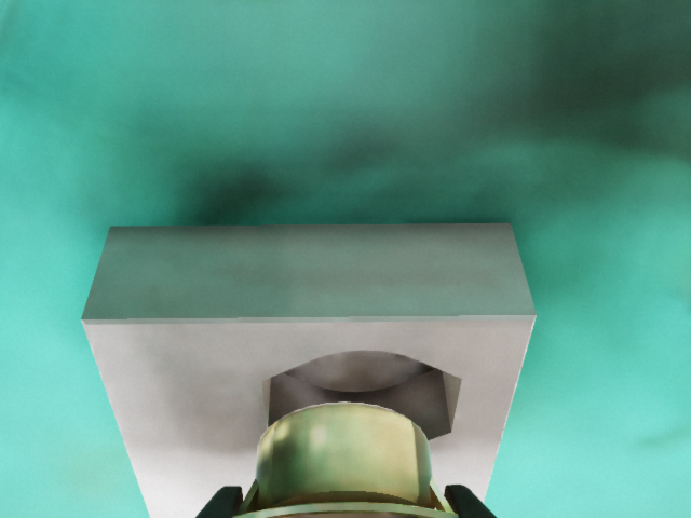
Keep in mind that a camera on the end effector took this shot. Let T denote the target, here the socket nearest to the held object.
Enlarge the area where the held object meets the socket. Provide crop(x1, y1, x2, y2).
crop(160, 88, 590, 518)
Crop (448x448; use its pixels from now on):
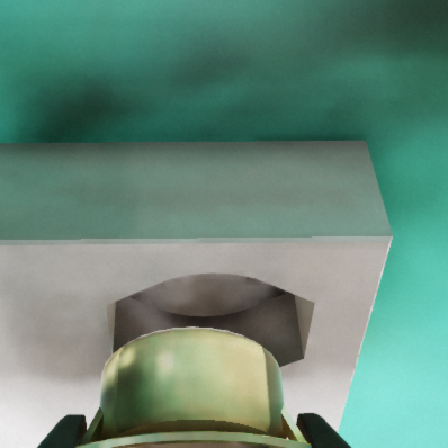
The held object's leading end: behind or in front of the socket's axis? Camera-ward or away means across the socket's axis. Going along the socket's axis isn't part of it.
Behind
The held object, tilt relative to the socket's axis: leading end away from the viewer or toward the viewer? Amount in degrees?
Toward, 5°
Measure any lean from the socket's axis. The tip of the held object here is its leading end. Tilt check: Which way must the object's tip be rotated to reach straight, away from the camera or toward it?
The tip must be rotated 5° away from the camera.
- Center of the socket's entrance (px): (209,333)
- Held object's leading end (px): (191,364)
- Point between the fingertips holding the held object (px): (191,446)
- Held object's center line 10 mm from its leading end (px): (191,429)
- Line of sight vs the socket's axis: 55°
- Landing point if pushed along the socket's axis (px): (190,341)
